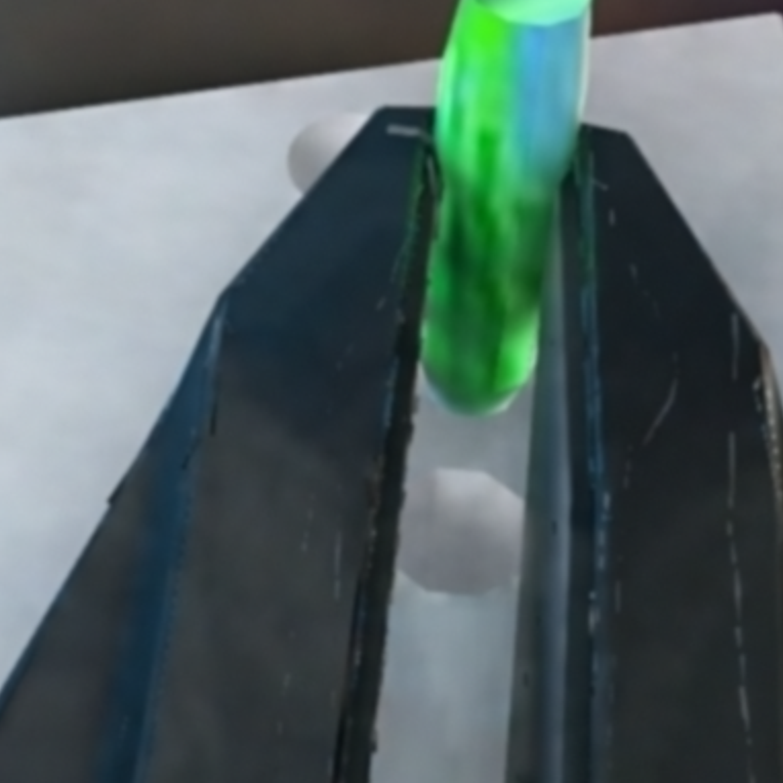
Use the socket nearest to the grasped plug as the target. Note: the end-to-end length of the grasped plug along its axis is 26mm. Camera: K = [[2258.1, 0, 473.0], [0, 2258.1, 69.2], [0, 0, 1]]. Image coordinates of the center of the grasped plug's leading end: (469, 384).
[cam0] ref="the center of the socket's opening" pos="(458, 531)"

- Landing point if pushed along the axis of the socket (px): (440, 599)
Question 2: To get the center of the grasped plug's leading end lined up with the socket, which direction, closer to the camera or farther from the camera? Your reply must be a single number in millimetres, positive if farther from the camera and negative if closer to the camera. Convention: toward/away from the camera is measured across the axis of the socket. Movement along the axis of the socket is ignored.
4.9
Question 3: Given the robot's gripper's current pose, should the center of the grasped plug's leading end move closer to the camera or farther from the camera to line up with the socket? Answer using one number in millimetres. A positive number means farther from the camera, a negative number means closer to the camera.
4.9
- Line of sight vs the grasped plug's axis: 45°
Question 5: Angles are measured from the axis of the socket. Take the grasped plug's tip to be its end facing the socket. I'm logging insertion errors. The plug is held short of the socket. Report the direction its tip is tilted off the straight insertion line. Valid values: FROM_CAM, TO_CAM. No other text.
TO_CAM
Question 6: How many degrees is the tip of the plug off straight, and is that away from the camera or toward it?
10°, toward the camera
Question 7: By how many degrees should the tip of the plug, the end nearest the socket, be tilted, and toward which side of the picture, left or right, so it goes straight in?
2° to the right
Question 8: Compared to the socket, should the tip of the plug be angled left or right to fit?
Right.
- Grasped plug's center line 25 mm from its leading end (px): (535, 12)
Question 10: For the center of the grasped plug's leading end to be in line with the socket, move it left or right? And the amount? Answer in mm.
Right, 0.5 mm
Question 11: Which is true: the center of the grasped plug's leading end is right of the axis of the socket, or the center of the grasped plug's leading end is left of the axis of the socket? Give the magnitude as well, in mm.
Left, 0.5 mm
